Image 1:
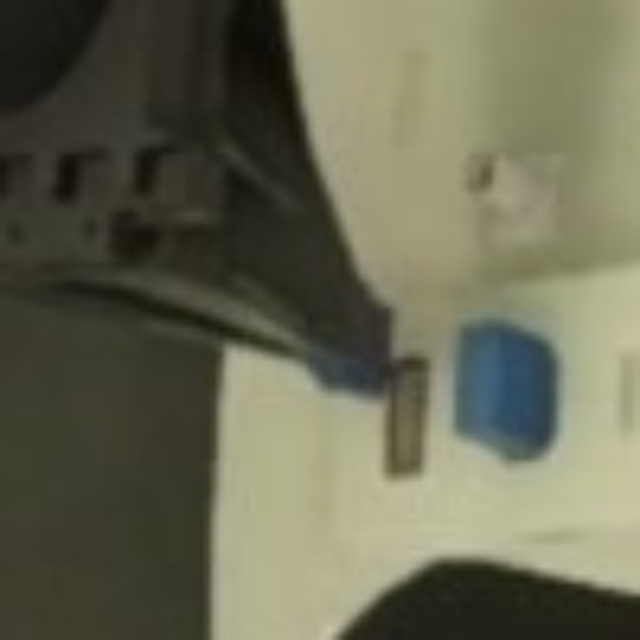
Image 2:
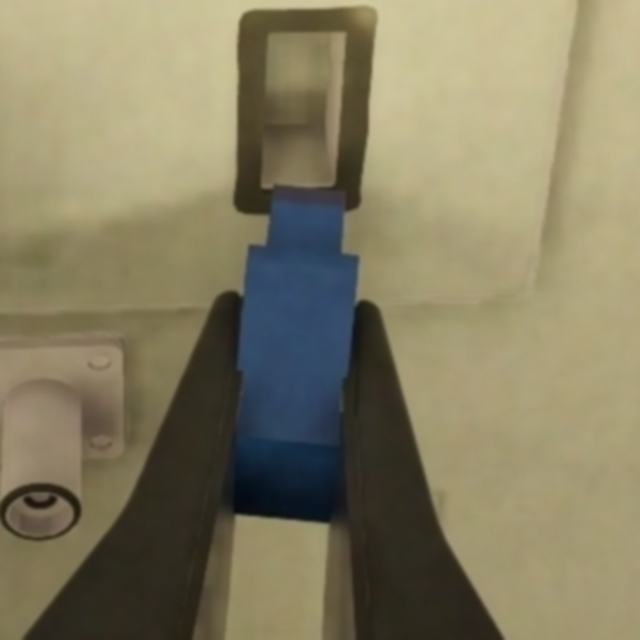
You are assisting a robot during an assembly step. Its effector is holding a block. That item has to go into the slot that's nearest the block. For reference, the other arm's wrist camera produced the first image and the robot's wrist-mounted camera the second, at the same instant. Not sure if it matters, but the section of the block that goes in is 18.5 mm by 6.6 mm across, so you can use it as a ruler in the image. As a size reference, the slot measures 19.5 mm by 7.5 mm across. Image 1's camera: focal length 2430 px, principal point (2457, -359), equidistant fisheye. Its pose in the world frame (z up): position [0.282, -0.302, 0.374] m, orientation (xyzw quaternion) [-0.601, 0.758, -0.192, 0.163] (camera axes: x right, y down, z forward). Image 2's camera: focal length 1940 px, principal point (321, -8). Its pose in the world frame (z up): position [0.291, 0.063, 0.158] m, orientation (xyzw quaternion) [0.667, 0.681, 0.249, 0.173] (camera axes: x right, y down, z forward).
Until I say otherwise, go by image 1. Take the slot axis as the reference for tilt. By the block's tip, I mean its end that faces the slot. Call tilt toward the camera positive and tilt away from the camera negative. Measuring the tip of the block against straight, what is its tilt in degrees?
-8°
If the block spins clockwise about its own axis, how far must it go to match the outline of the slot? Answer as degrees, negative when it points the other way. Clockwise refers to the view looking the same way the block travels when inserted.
-2
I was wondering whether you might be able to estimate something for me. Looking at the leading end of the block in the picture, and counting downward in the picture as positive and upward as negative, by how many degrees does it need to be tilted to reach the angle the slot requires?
-4°
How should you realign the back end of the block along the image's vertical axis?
Tilt it down
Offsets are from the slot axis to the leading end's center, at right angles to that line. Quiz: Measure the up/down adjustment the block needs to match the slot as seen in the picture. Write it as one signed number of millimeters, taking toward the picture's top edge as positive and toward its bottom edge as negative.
-9.4 mm
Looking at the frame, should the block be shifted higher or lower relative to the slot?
Lower
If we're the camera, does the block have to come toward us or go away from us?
toward us
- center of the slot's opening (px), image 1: (406, 416)
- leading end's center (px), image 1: (378, 355)
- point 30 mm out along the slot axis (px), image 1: (302, 375)
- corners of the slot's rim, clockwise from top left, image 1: (396, 370), (420, 367), (416, 463), (392, 466)
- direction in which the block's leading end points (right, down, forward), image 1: [-0.13, 0.53, 0.84]
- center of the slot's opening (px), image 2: (302, 115)
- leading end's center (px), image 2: (302, 262)
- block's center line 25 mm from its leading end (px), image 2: (282, 473)
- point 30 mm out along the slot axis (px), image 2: (335, 345)
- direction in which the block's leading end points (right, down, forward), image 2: [0.06, -0.58, 0.81]
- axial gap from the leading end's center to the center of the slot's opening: 9.5 mm
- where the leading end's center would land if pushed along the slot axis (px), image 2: (293, 195)
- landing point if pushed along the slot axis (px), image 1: (409, 368)
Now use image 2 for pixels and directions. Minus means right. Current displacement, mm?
1.9 mm
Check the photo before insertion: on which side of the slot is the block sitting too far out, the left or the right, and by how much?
The left, 1.9 mm
